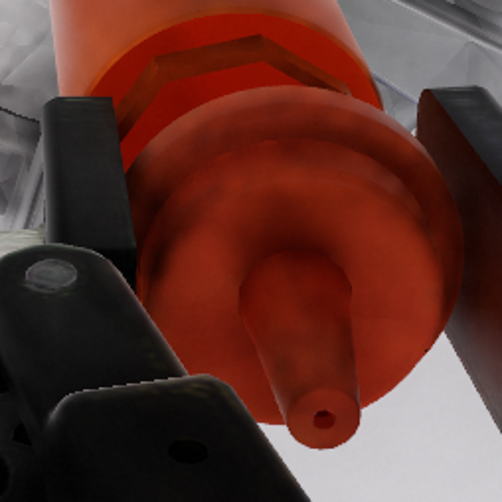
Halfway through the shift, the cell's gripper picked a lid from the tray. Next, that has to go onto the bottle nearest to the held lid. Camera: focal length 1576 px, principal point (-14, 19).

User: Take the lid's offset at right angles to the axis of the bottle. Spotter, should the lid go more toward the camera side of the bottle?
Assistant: Yes

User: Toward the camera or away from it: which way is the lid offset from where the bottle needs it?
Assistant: Away

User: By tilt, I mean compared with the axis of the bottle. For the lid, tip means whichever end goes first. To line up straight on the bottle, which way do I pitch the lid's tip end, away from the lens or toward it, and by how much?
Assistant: Toward the lens, 7°

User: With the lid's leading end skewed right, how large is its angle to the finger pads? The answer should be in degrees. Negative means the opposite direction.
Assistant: 1
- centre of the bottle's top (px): (233, 171)
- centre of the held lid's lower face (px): (277, 244)
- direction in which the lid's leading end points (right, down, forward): [0.01, -0.32, 0.95]
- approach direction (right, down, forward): [-0.03, -0.43, 0.90]
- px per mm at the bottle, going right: 9.3
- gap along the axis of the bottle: 11.5 mm
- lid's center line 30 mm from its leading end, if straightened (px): (345, 442)
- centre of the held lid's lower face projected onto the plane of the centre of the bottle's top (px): (256, 185)
